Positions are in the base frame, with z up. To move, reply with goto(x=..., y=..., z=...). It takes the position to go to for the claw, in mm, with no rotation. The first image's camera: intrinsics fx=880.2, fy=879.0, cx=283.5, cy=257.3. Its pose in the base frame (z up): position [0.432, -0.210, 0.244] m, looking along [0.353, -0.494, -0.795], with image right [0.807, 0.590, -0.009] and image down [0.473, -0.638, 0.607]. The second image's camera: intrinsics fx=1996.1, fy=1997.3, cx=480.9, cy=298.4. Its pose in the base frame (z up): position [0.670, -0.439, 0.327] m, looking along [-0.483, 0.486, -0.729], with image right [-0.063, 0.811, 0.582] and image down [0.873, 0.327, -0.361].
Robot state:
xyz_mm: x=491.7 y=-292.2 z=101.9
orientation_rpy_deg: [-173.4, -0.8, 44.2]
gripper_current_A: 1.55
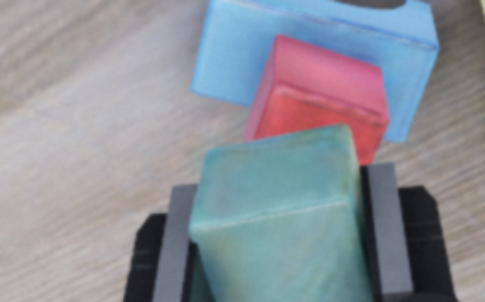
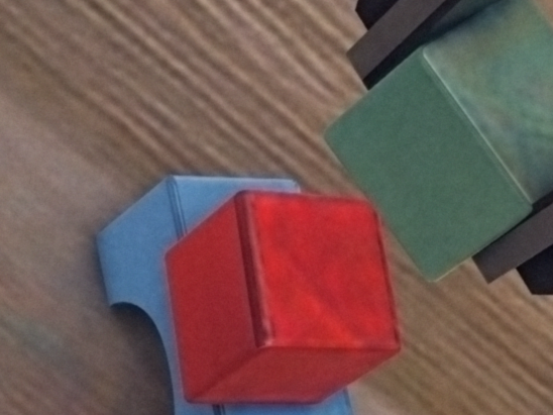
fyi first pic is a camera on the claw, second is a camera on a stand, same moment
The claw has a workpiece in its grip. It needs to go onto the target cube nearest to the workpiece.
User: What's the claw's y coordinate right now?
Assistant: -292.2 mm
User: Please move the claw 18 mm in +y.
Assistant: goto(x=491.7, y=-274.2, z=101.9)
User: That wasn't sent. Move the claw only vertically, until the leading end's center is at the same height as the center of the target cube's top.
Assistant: goto(x=491.7, y=-292.2, z=75.4)
